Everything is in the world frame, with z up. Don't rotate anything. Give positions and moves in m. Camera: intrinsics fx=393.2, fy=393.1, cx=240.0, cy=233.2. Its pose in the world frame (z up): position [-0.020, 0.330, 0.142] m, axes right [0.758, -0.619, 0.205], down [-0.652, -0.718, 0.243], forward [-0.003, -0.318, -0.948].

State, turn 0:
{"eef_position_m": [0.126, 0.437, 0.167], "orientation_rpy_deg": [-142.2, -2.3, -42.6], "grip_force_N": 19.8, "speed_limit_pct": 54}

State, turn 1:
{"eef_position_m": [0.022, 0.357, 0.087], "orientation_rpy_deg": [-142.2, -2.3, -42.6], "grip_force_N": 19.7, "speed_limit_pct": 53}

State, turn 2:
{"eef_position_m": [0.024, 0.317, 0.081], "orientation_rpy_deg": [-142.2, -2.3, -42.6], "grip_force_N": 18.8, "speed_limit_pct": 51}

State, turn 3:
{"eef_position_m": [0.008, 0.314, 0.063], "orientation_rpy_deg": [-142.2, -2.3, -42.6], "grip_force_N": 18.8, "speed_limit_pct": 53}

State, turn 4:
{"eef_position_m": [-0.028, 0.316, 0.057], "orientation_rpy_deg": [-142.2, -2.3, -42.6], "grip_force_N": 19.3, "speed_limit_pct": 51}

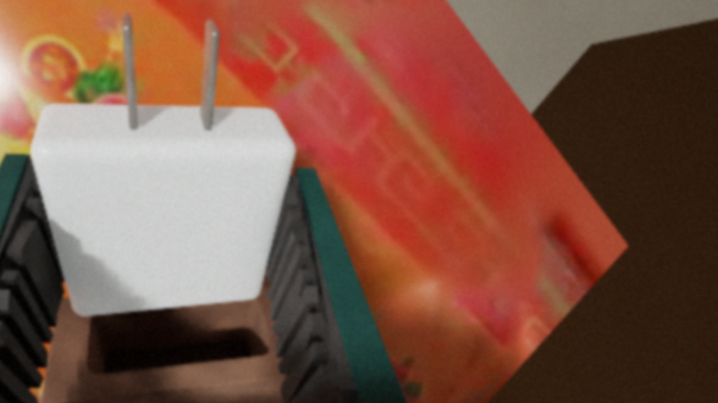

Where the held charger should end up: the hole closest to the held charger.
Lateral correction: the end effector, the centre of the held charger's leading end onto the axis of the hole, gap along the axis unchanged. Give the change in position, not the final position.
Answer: [-0.001, -0.005, 0.007]

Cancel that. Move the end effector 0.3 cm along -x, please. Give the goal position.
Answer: [-0.031, 0.316, 0.057]

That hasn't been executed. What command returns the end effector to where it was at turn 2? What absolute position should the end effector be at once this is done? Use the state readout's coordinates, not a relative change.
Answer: [0.024, 0.317, 0.081]
